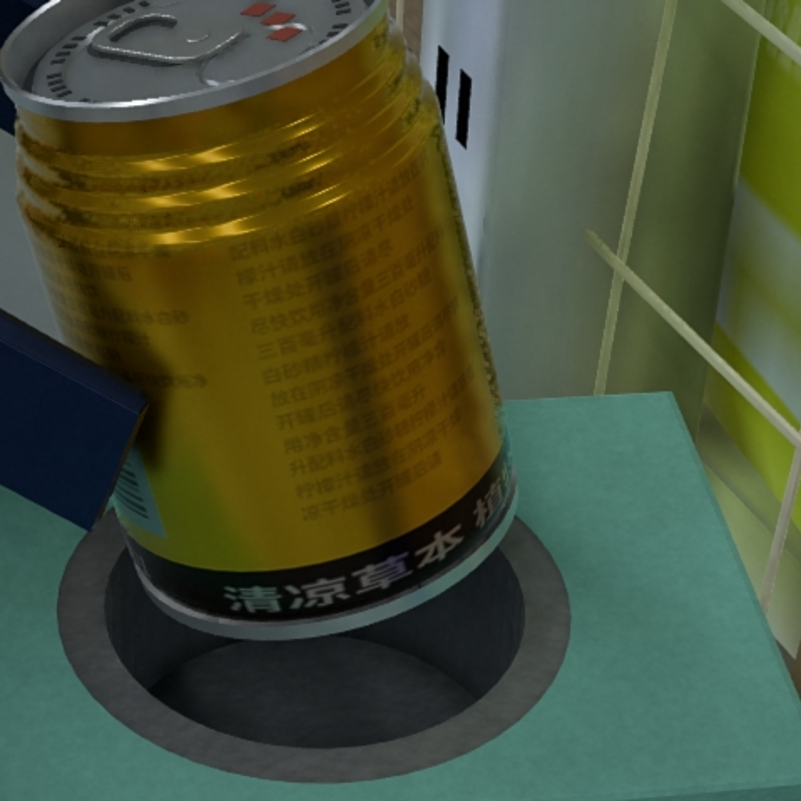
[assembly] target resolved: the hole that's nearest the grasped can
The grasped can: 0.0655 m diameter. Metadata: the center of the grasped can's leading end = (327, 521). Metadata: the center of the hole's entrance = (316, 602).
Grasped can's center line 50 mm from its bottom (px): (257, 259)
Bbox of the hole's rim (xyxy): [103, 473, 523, 748]
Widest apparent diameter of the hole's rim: 421 px
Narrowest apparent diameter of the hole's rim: 273 px
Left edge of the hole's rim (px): (104, 594)
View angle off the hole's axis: 49.3 degrees
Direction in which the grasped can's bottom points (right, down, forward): [0.19, 0.81, 0.55]
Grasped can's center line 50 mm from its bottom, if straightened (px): (337, 269)
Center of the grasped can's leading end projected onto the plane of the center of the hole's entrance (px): (325, 567)
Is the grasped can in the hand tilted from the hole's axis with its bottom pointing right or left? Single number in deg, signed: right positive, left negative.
14.5
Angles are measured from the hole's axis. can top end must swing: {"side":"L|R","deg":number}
{"side":"R","deg":14.5}
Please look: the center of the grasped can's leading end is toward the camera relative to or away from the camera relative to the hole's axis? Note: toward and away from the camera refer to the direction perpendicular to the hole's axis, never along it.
Away
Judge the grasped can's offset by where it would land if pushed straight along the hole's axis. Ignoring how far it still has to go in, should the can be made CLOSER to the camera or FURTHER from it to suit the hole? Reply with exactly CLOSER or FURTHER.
CLOSER
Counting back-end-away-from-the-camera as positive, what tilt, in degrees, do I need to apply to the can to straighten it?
-5.4 degrees
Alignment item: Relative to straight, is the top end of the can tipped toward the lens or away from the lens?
The top end is tipped 5.4° away from the lens.
